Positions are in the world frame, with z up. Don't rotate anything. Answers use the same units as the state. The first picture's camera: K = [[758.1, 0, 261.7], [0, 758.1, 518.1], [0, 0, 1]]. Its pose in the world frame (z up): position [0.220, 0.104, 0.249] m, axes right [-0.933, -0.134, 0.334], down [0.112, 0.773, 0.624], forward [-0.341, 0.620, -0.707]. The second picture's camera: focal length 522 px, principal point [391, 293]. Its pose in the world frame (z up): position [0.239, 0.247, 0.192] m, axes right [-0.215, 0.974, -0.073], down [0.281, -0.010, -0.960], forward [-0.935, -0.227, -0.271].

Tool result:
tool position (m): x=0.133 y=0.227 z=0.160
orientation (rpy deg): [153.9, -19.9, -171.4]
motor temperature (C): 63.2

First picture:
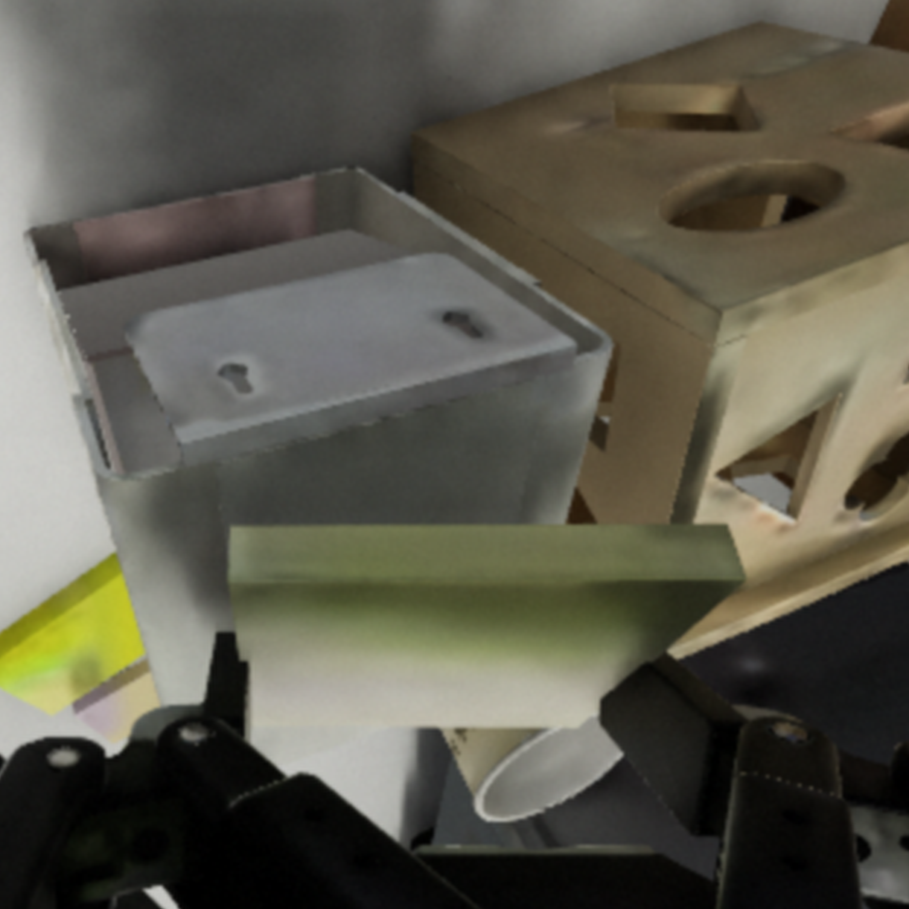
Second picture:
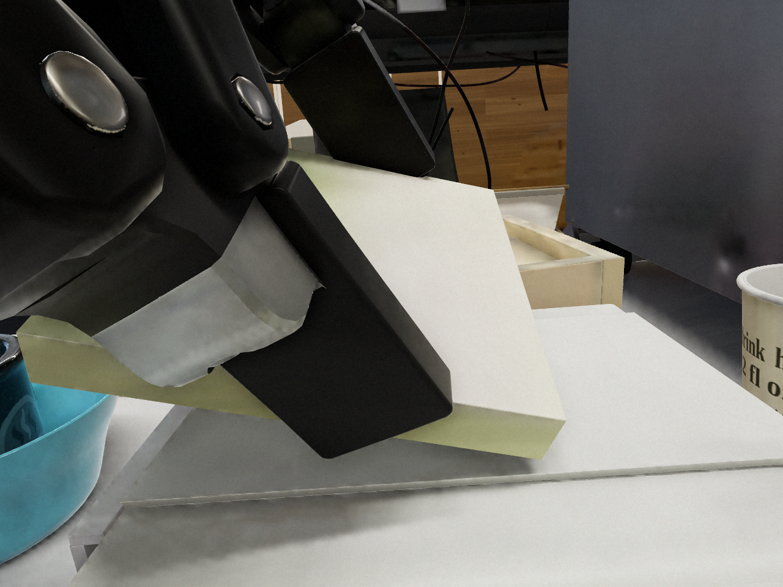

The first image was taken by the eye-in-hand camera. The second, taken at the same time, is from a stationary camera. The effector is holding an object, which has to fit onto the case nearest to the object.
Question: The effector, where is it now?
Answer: x=0.133 y=0.227 z=0.160
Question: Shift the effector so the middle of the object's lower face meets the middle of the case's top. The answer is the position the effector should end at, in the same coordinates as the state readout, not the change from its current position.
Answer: x=0.124 y=0.247 z=0.134
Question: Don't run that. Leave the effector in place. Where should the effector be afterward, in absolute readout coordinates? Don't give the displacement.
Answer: x=0.133 y=0.227 z=0.160
